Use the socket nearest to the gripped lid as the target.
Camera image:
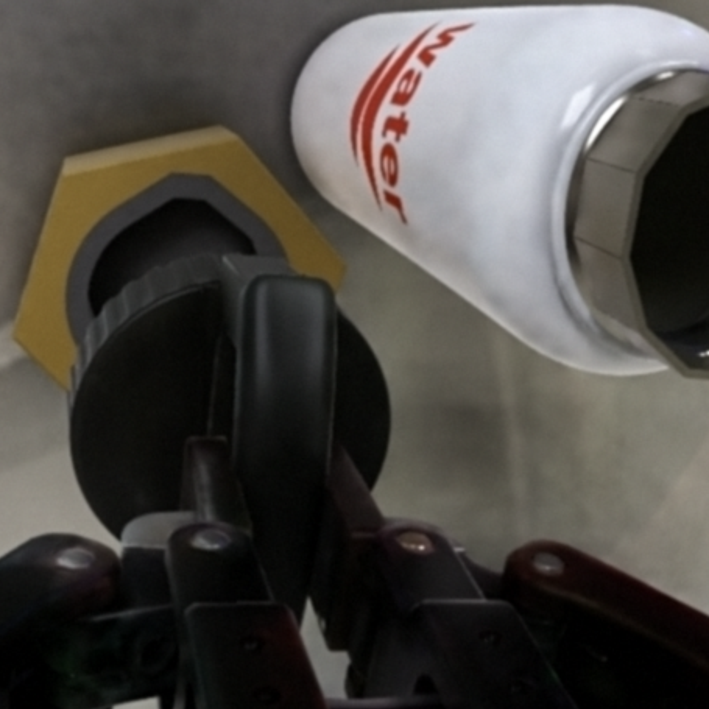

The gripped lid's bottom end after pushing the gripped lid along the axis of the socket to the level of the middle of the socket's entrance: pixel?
[167, 258]
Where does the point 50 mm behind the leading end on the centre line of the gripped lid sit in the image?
[258, 503]
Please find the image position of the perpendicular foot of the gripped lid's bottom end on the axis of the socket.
[239, 465]
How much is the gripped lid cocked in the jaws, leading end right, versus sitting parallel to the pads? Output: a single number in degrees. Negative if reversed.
-2
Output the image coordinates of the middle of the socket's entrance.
[180, 301]
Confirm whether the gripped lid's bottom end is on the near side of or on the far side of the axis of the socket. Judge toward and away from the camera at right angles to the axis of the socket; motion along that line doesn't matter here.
near side
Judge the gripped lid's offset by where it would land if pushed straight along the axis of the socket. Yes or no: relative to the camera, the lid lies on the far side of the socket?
No
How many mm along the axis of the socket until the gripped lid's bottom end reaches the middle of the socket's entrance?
143.8 mm
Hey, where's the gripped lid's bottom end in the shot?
[219, 401]
